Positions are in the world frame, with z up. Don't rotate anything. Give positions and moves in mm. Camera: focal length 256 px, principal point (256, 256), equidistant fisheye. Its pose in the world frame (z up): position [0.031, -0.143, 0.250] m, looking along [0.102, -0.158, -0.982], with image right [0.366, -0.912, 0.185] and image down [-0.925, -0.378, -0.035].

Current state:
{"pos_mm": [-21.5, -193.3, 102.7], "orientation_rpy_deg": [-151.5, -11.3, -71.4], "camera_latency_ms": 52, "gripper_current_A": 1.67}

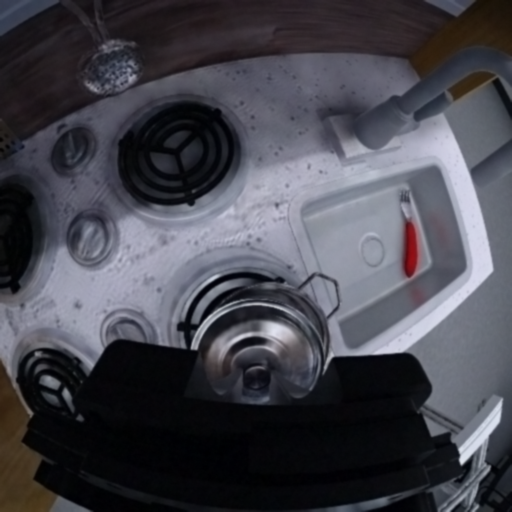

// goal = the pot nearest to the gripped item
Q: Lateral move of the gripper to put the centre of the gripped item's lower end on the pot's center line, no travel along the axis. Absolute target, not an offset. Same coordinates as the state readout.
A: [-13.3, -201.6, 102.7]

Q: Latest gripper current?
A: 1.67 A
